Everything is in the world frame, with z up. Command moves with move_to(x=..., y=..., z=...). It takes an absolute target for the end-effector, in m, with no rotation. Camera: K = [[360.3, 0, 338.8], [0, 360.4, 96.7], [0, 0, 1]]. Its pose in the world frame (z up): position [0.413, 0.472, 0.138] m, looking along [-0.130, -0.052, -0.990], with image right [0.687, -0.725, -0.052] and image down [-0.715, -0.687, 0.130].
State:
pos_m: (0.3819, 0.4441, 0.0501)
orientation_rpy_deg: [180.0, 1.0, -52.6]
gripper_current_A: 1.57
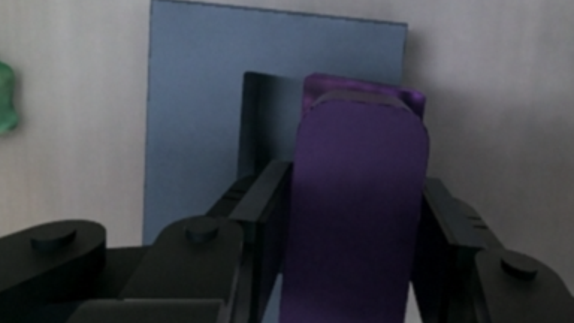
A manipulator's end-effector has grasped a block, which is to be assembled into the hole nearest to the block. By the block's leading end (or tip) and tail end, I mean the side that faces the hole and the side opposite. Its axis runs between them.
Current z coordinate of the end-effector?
0.0501

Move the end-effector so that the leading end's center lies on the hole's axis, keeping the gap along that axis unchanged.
move_to(x=0.3676, y=0.4590, z=0.0501)
